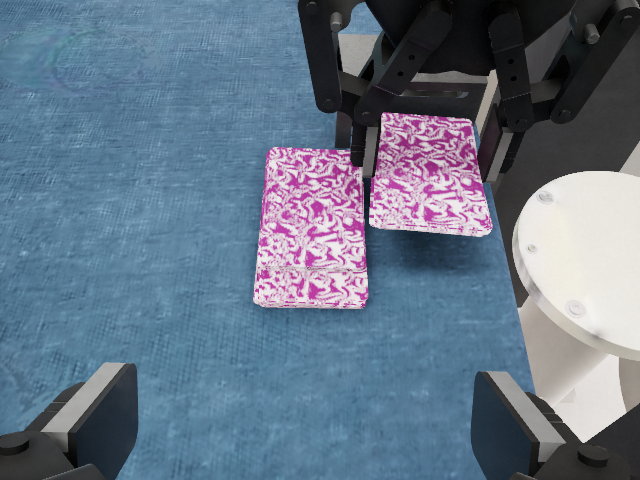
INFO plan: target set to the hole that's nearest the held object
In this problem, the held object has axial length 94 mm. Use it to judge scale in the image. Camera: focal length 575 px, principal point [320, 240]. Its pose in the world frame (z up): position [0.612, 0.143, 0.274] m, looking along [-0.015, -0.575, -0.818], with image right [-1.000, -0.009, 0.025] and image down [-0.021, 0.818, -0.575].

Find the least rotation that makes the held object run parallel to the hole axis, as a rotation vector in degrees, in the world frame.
[-6, 0, 2]
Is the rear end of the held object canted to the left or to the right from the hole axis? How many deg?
0 degrees
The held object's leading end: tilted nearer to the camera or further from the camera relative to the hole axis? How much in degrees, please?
7 degrees further
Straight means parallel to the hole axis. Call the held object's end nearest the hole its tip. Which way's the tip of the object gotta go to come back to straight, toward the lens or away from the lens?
Toward
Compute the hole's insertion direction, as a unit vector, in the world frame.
[0.00, -1.00, 0.00]
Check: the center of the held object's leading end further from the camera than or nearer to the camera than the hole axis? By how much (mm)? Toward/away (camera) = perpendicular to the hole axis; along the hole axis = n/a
11 mm further
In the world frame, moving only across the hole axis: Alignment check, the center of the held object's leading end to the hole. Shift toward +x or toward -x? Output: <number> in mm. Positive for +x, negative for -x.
6
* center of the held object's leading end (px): [419, 116]
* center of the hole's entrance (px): [411, 92]
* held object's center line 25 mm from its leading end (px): [423, 143]
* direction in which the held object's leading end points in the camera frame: [0.04, -0.75, 0.66]
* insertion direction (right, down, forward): [0.01, -0.82, 0.58]
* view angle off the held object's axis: 37 degrees
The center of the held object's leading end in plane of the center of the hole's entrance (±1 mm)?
no
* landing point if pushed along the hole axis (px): [418, 106]
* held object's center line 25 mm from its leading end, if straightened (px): [423, 147]
